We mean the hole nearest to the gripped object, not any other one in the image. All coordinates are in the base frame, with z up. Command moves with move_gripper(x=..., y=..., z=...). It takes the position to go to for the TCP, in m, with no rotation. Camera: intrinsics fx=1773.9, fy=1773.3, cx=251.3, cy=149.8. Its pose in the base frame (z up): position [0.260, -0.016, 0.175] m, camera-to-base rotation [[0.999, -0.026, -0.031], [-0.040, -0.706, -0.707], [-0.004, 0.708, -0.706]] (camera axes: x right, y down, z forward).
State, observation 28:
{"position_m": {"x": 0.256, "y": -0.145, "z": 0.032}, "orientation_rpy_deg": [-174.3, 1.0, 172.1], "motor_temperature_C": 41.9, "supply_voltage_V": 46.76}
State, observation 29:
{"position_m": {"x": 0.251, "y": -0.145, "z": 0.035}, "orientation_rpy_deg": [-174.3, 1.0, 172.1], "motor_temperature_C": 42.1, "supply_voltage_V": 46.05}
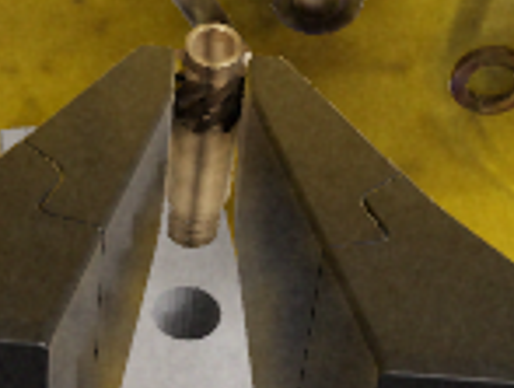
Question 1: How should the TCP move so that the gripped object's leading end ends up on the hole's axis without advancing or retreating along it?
move_gripper(x=0.251, y=-0.145, z=0.038)
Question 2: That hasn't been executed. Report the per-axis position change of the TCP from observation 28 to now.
{"x": -0.005, "y": 0.000, "z": 0.003}
